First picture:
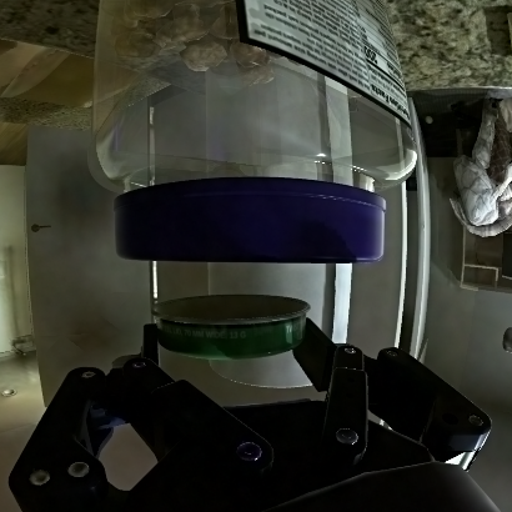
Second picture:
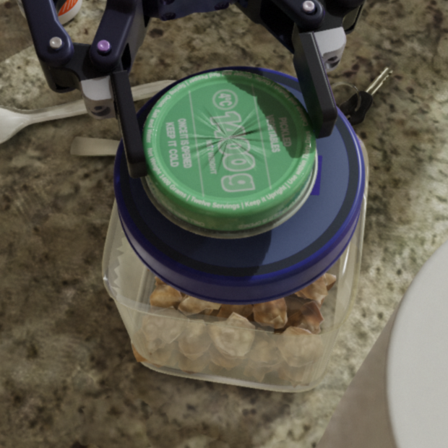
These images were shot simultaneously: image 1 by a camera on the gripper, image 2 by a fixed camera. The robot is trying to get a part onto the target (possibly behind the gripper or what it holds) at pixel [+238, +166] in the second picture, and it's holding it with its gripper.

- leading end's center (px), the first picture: (230, 304)
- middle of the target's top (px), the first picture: (249, 255)
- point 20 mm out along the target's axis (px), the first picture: (249, 300)
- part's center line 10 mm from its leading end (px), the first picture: (230, 324)
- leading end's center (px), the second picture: (228, 160)
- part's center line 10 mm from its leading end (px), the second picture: (228, 146)
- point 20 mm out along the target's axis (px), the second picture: (238, 142)
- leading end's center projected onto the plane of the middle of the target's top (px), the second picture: (228, 186)
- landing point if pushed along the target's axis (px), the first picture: (230, 254)
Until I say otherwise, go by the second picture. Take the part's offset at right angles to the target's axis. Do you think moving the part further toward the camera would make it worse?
Yes
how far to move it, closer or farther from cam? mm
farther, 10 mm
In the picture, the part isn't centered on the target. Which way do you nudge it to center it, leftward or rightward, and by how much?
Rightward, 4 mm
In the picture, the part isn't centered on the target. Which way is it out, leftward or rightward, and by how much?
Leftward, 4 mm
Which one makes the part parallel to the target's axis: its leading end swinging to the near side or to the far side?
far side
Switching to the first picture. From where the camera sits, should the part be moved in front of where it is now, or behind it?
in front
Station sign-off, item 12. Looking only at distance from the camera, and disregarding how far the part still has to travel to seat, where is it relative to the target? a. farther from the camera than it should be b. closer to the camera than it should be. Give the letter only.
a
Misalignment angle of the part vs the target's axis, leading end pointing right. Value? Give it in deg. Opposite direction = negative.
-2
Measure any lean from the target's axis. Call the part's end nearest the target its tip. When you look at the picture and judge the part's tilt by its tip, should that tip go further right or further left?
The tip should go further right.
